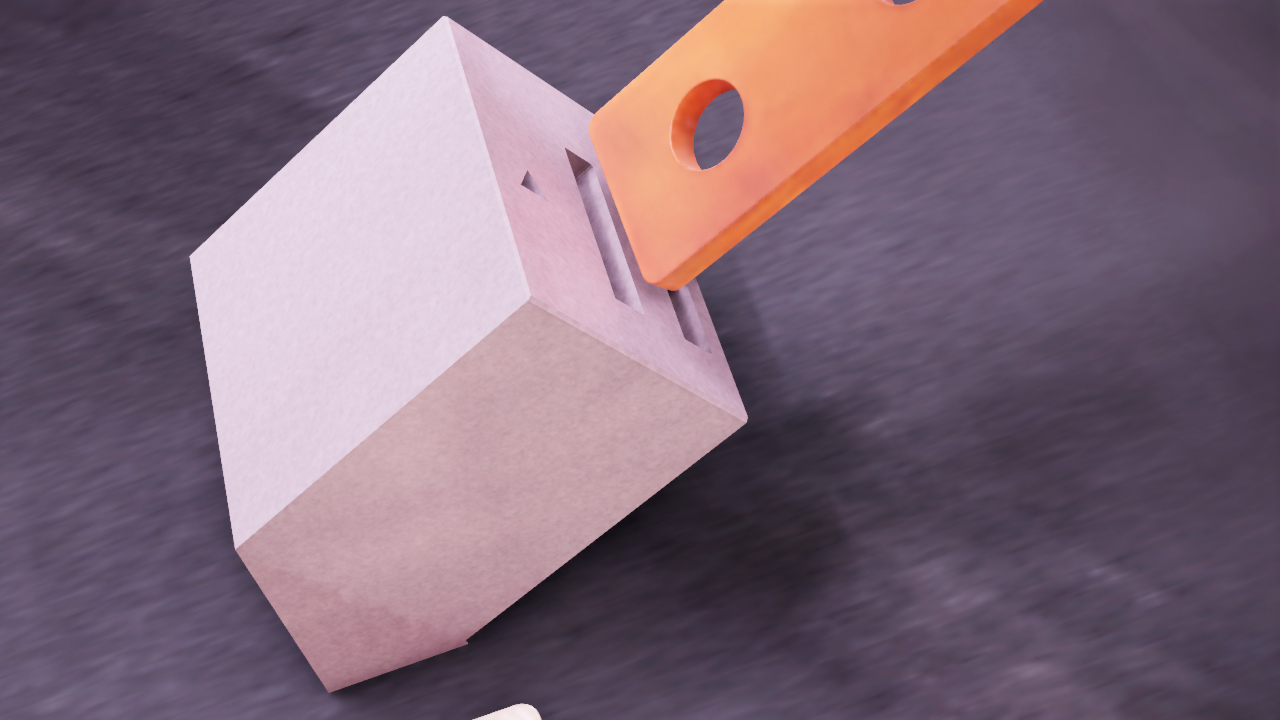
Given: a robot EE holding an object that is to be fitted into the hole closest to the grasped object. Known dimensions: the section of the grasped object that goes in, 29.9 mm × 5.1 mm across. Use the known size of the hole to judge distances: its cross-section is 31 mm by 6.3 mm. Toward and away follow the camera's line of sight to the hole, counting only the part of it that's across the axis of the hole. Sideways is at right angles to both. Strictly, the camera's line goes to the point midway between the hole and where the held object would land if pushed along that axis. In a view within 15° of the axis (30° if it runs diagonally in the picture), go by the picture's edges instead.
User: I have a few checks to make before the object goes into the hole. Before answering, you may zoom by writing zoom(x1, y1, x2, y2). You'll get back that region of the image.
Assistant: zoom(500, 0, 1070, 570)
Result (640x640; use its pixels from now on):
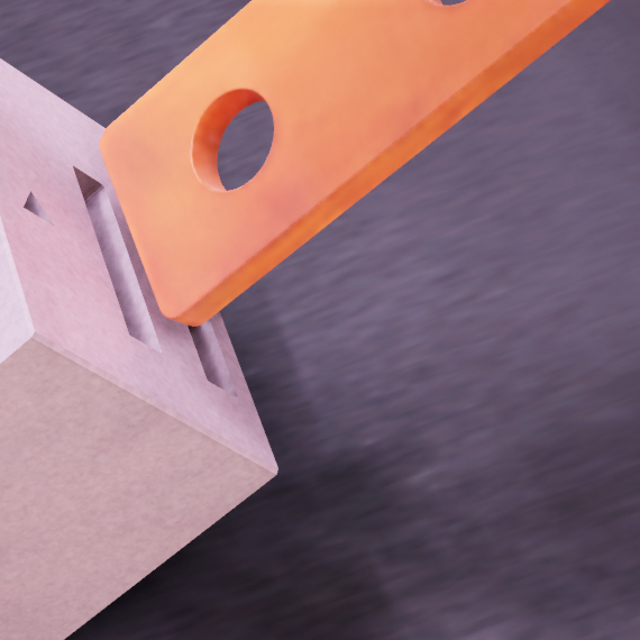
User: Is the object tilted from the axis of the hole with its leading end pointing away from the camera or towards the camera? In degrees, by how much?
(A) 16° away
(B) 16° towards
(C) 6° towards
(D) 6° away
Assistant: D
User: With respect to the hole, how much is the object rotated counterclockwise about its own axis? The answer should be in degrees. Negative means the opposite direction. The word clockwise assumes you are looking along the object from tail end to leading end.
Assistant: 10
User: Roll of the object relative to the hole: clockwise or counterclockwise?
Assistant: Counterclockwise
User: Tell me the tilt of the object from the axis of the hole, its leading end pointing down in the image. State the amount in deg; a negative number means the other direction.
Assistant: -1
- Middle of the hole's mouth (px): (116, 257)
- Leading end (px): (142, 235)
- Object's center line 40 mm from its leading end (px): (378, 39)
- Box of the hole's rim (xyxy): [72, 165, 163, 354]
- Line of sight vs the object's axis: 64°
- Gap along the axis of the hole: 4 mm
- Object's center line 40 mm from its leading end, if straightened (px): (383, 29)
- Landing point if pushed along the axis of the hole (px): (116, 256)
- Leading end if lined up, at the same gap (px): (141, 235)
